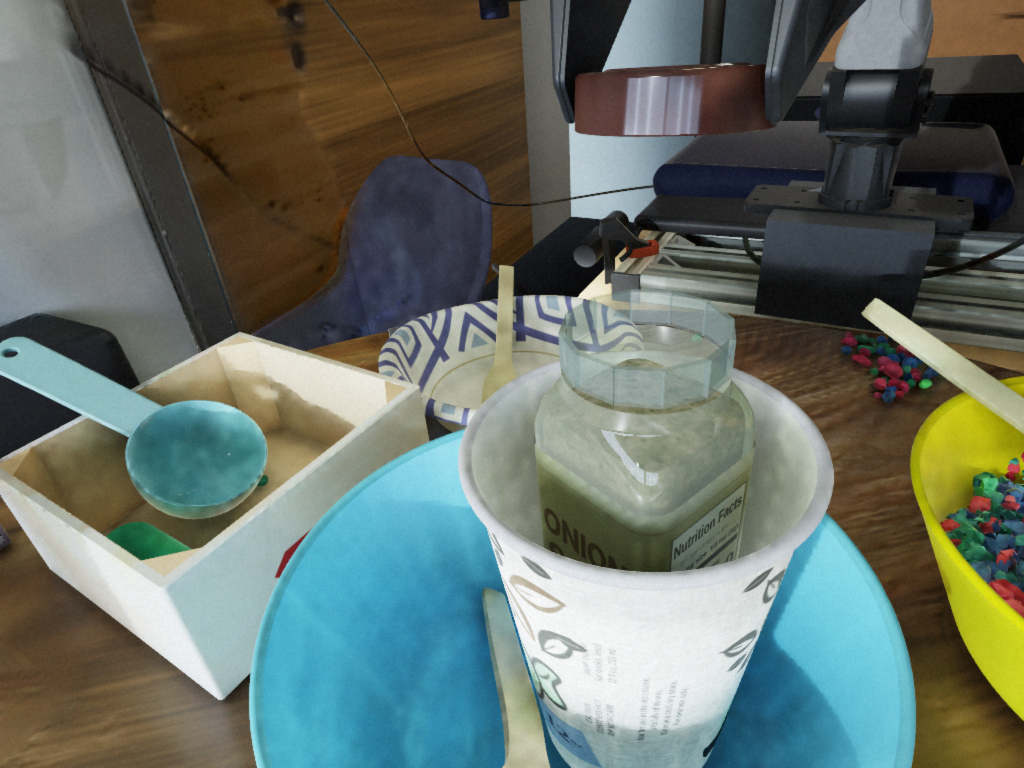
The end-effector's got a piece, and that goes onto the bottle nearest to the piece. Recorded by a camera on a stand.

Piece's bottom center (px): (672, 127)
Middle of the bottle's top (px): (645, 325)
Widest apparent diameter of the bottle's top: 177 px
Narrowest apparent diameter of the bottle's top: 81 px
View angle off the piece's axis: 86°
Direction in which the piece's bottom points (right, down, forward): [0.04, 0.90, 0.43]
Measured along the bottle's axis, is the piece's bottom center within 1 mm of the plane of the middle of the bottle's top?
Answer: No
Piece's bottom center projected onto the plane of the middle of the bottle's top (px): (665, 274)
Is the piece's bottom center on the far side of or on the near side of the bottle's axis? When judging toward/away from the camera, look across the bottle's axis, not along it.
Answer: Far side
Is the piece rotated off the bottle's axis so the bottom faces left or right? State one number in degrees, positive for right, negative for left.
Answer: -1
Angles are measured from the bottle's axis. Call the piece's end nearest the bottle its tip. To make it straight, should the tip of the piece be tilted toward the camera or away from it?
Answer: The tip should be tilted 7° away from the camera.
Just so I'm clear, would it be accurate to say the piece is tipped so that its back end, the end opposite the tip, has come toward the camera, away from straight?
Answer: No
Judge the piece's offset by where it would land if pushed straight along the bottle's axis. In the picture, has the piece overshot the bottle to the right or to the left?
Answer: It has overshot to the right.
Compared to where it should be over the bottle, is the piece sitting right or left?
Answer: right
